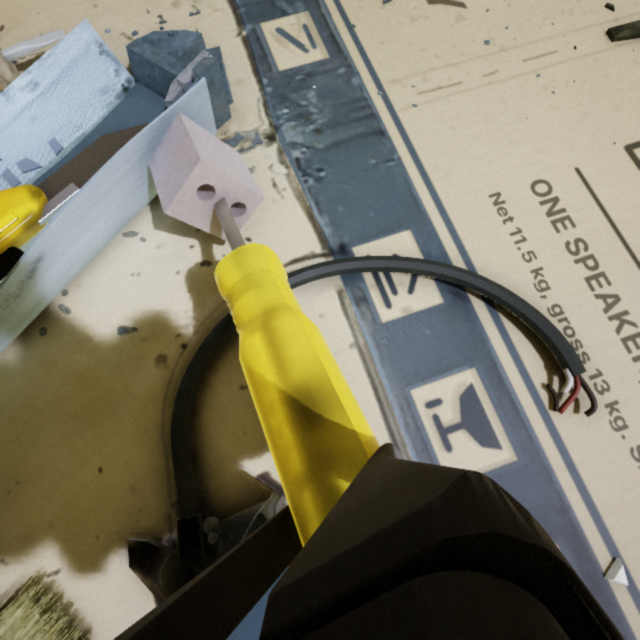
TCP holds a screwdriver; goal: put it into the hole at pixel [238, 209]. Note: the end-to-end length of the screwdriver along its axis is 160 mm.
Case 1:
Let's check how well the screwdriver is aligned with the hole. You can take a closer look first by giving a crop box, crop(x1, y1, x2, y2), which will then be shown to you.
crop(170, 150, 270, 250)
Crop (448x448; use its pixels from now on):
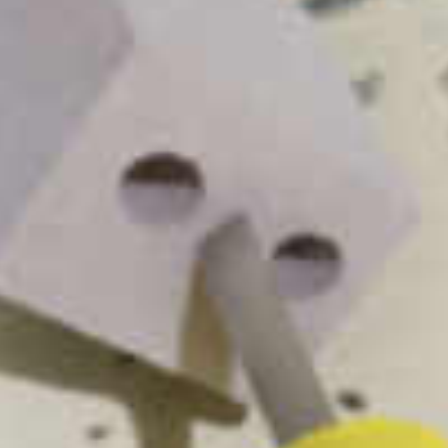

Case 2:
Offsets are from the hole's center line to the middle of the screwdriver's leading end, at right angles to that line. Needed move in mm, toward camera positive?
-9 mm

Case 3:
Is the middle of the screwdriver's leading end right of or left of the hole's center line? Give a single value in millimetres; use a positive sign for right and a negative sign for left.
-6

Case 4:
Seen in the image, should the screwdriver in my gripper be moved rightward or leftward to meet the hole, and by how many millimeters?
Rightward, 6 mm

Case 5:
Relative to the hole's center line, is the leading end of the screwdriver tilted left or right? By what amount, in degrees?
right, 1°
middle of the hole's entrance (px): (304, 268)
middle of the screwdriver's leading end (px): (219, 229)
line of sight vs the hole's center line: 37°
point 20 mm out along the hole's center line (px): (361, 382)
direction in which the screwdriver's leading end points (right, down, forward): [-0.39, -0.74, 0.55]
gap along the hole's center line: 0 mm
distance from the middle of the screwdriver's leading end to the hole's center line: 11 mm
